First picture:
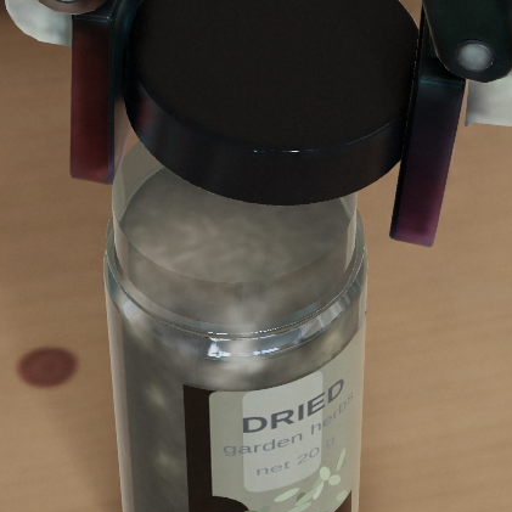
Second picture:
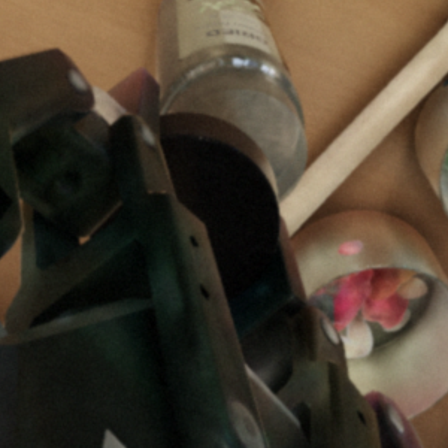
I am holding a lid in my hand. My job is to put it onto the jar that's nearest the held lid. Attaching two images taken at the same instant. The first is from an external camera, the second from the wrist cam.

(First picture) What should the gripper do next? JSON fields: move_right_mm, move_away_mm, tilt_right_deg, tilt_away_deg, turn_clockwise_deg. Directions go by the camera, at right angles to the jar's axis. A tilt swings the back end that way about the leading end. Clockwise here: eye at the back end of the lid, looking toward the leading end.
{"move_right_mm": -5.6, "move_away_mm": -12.9, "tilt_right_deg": -5, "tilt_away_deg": 0, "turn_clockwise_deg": 0}

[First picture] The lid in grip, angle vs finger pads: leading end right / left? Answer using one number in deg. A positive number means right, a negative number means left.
0

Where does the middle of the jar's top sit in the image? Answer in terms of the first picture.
[234, 192]

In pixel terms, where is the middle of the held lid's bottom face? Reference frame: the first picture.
[271, 100]

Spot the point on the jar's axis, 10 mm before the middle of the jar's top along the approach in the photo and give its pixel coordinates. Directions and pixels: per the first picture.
[233, 142]

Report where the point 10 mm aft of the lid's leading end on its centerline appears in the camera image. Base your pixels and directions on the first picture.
[277, 49]

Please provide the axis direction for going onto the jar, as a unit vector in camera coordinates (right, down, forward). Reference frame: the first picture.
[0.01, 0.62, 0.79]

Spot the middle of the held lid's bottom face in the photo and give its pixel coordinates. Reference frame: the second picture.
[185, 197]

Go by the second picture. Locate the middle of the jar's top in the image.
[235, 156]

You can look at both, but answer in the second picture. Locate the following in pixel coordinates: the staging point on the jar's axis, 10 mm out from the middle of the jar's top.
[240, 181]

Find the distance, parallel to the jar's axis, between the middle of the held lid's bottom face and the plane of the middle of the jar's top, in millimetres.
5.8 mm

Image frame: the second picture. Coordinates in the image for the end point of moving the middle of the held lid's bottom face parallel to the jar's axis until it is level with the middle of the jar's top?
[184, 182]

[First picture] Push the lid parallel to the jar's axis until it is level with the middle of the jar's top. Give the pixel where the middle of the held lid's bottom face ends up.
[271, 128]

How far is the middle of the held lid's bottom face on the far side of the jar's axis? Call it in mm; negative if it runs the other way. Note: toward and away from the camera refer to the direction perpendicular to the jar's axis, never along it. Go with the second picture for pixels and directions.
5.3
